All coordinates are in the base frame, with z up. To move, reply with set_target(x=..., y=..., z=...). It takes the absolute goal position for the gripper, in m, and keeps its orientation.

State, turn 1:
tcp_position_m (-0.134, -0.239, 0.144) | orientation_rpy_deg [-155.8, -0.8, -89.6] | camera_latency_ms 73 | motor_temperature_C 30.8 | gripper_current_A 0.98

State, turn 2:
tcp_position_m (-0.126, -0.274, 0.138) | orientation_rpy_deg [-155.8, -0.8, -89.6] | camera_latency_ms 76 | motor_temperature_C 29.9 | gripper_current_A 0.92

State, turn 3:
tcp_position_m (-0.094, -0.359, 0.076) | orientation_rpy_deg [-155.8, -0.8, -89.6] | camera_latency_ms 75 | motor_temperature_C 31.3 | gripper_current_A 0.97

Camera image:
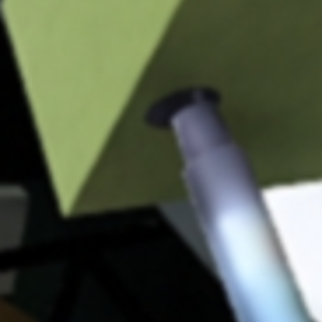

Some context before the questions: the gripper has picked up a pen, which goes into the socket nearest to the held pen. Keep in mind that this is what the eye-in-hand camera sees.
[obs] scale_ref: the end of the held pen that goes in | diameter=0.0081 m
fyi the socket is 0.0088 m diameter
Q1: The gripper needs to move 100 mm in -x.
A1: set_target(x=-0.194, y=-0.359, z=0.076)
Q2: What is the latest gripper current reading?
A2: 0.97 A
